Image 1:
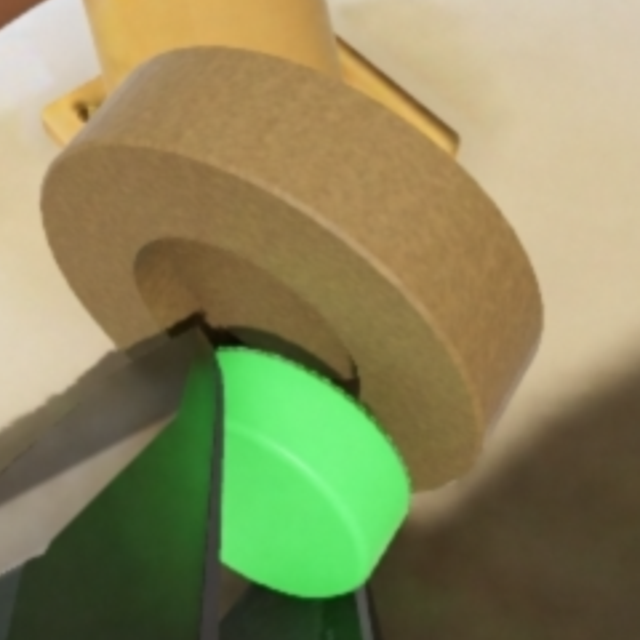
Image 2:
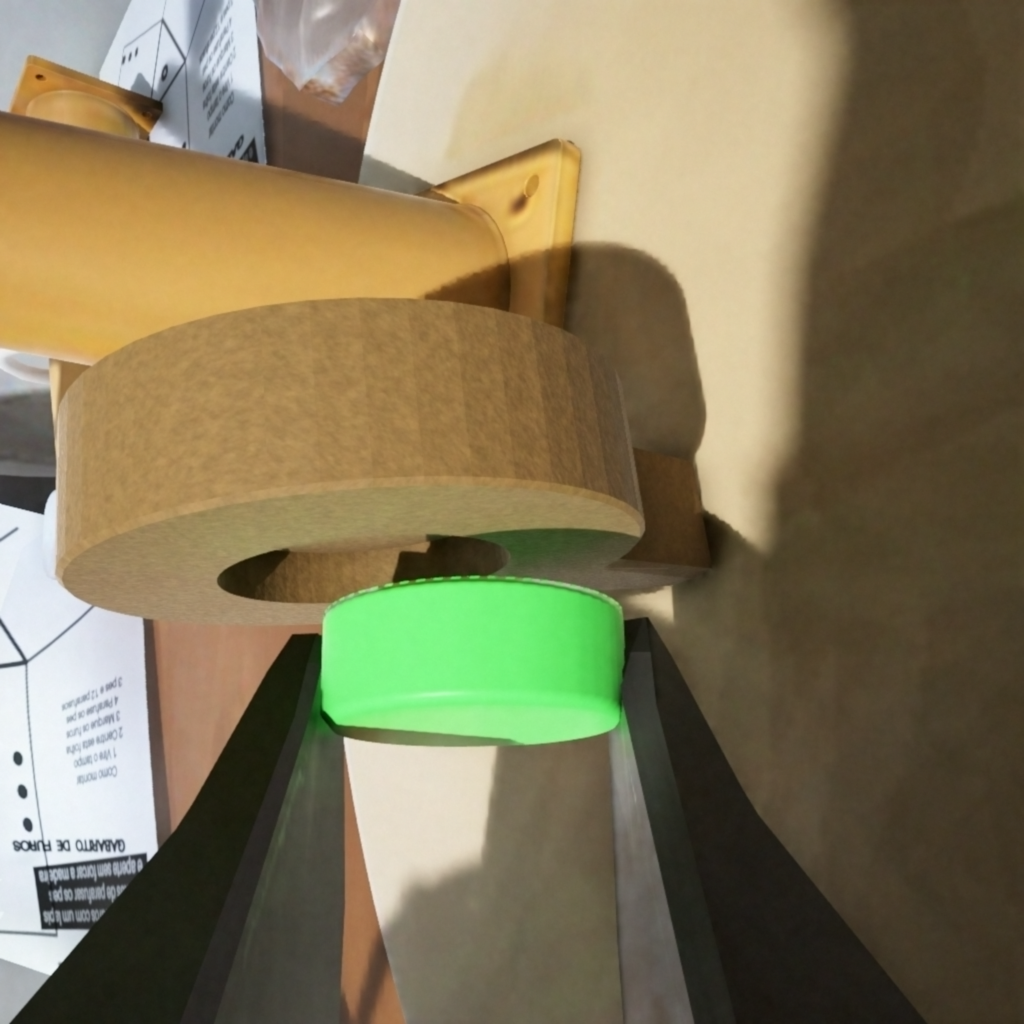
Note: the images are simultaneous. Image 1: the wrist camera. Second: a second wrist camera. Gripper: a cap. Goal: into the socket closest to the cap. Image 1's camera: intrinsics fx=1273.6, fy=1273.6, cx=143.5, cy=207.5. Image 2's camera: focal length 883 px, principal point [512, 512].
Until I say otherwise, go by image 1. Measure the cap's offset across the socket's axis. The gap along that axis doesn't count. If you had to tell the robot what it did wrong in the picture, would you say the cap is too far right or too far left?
I'd say it's too far right.

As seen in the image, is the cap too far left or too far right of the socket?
Too far right

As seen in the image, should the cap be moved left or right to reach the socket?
Left

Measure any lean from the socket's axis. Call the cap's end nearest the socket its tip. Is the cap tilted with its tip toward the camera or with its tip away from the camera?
It's tilted 7.9° with its tip away from the camera.

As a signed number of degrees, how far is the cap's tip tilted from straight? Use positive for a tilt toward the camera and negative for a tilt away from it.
-7.9°

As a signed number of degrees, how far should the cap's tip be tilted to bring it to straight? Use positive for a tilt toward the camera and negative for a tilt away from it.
+7.9°

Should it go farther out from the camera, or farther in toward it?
Farther in toward the camera, 2.2 mm.
